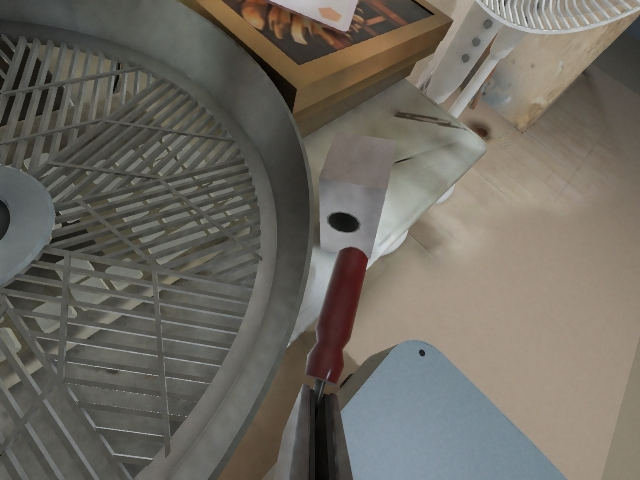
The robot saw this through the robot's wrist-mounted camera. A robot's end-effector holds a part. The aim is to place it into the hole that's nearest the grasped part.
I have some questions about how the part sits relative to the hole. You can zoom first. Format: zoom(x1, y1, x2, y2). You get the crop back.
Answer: zoom(220, 170, 450, 400)
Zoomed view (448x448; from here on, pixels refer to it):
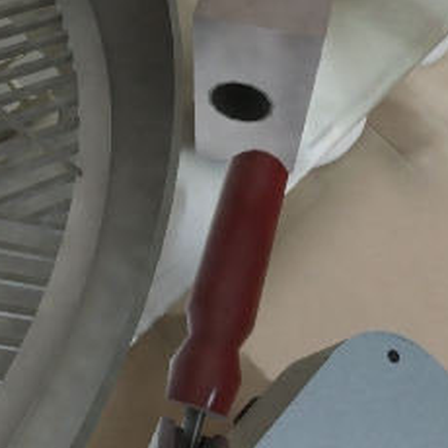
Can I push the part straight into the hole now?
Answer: No. Swing the part's tail end 2 degrees closer to the camera, pivoting on its leading end. Shift the part 1.17 cm left and 0.26 cm closer to the camera. Then push it straight in.
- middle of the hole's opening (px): (240, 102)
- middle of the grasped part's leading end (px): (260, 160)
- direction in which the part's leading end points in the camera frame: [0.27, -0.82, 0.50]
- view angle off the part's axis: 61 degrees
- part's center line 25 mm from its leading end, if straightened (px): (245, 226)
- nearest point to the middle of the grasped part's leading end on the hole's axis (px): (228, 147)
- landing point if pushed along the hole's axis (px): (271, 115)
